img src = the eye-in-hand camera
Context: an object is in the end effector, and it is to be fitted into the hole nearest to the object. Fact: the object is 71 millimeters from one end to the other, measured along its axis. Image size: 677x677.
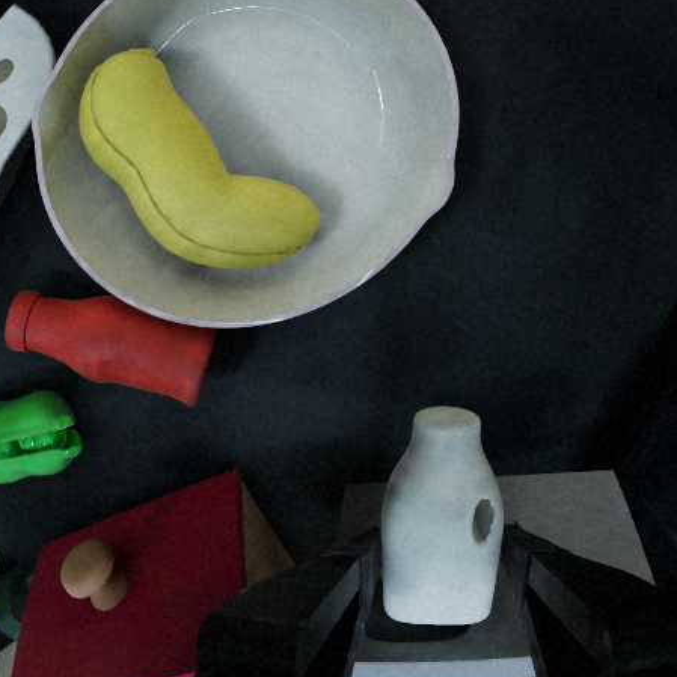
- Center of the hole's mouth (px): [414, 602]
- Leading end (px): [437, 597]
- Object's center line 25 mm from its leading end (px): [440, 544]
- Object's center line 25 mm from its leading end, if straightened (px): [433, 559]
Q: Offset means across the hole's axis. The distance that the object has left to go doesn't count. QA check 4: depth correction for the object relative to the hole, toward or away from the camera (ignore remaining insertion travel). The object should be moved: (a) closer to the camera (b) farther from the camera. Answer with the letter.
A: b
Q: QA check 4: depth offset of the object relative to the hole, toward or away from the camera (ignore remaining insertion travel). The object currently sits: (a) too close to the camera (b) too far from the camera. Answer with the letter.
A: a
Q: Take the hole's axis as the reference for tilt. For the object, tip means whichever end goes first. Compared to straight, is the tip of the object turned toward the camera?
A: Yes
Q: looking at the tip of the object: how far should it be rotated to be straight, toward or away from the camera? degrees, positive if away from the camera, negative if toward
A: +16°
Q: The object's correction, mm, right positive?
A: -8.6 mm
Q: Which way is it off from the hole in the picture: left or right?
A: Right
